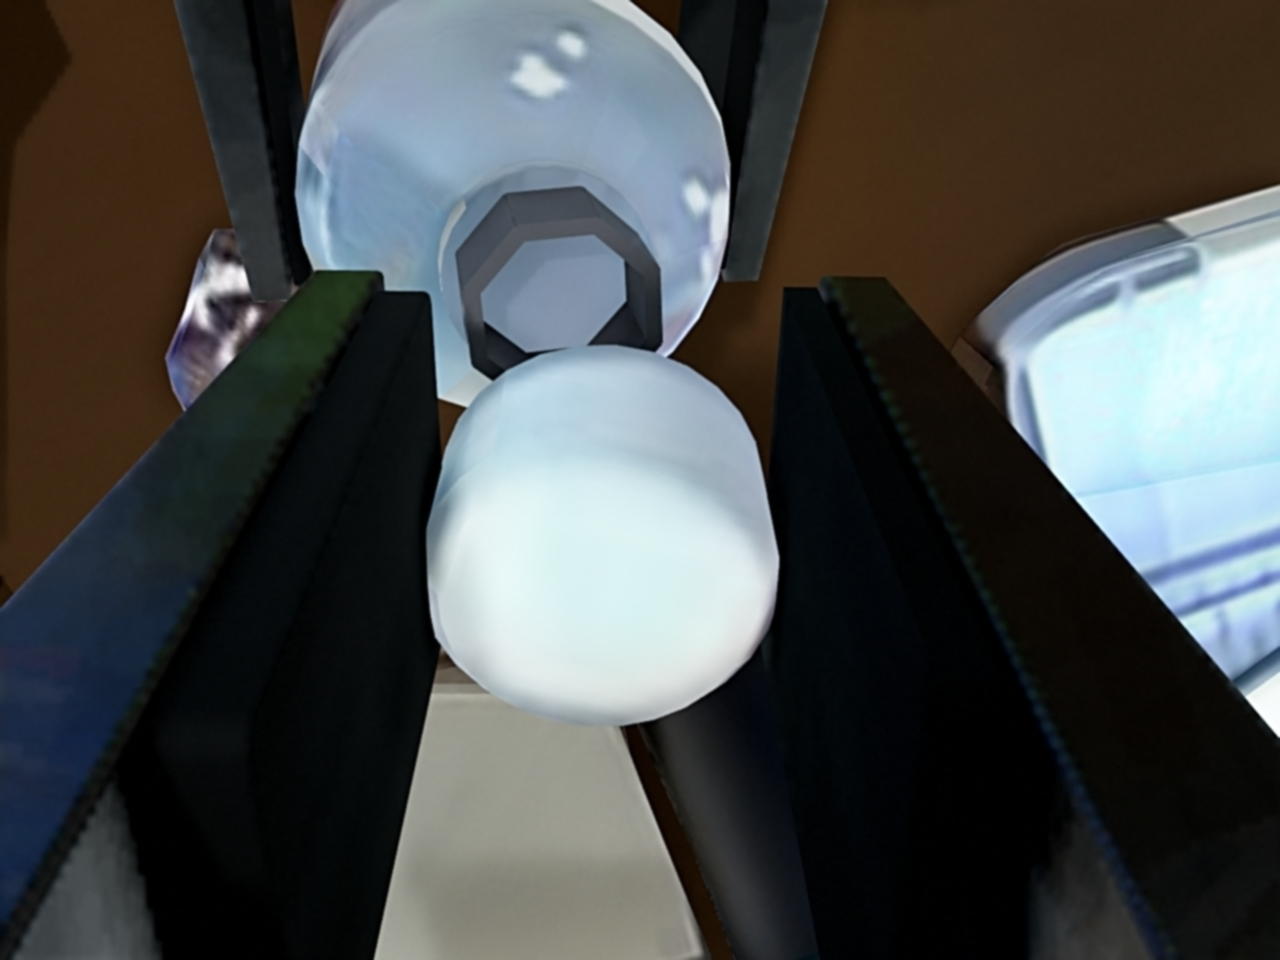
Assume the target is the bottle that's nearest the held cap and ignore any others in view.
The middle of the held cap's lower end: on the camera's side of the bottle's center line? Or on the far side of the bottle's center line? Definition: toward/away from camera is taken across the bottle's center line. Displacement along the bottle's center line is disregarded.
far side
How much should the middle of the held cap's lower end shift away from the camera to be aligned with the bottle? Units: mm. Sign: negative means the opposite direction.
-4.4
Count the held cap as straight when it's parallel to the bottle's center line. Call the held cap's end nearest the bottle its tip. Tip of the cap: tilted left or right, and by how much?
Right by 10.7°
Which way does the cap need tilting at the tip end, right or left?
Left
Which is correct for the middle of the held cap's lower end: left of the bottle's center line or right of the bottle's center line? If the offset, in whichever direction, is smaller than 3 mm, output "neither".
neither
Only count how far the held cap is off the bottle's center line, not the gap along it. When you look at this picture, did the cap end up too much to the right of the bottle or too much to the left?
left
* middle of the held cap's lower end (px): [602, 491]
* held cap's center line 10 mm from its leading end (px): [600, 576]
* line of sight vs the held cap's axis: 31.3 degrees
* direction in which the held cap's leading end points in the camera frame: [-0.01, -0.51, 0.86]
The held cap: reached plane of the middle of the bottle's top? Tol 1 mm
no
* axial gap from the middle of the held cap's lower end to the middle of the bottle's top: 20.3 mm
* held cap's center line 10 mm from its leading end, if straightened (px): [630, 571]
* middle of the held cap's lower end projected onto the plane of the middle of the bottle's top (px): [560, 372]
